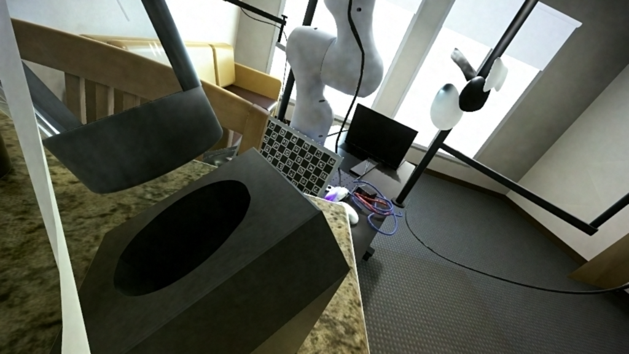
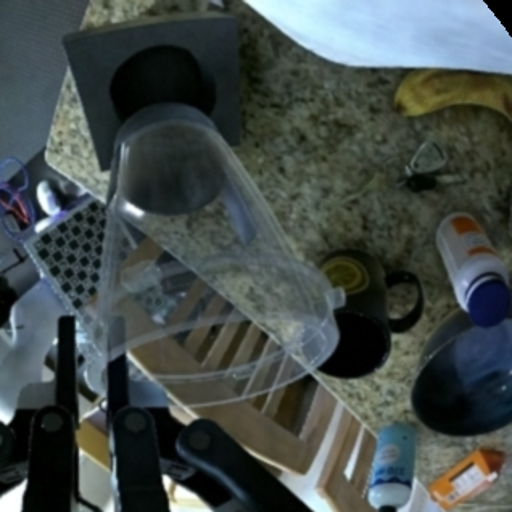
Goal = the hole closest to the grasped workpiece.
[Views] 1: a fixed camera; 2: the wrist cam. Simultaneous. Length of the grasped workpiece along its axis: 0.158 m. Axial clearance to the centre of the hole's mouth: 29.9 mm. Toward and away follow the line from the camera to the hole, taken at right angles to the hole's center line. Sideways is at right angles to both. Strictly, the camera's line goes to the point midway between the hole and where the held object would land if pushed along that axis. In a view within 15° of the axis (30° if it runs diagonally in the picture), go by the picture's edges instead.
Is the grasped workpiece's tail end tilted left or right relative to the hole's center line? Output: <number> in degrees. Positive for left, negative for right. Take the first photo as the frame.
-6
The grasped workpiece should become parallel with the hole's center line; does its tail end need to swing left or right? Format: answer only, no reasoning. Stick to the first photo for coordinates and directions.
left
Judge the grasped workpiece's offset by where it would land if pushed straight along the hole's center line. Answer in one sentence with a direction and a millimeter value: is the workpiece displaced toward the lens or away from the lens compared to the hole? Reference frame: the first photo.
It is displaced 25.4 mm away from the lens.
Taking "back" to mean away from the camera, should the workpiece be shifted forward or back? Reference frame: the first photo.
forward
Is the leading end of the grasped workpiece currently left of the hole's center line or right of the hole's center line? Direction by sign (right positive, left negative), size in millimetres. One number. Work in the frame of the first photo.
+16.0
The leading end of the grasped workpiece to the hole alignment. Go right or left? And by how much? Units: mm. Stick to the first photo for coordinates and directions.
left, 16.0 mm
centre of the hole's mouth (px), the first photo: [185, 225]
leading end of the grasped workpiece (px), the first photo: [165, 158]
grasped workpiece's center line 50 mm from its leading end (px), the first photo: [103, 68]
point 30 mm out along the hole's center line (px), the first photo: [144, 185]
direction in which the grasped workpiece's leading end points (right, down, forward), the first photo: [0.28, 0.83, 0.49]
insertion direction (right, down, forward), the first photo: [0.35, 0.76, 0.55]
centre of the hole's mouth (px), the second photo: [165, 94]
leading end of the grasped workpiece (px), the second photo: [167, 148]
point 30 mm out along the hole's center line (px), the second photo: [175, 109]
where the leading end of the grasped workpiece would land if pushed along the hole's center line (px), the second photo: [158, 130]
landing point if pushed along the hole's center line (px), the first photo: [197, 194]
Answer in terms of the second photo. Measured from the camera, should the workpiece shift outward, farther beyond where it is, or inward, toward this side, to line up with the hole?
Inward
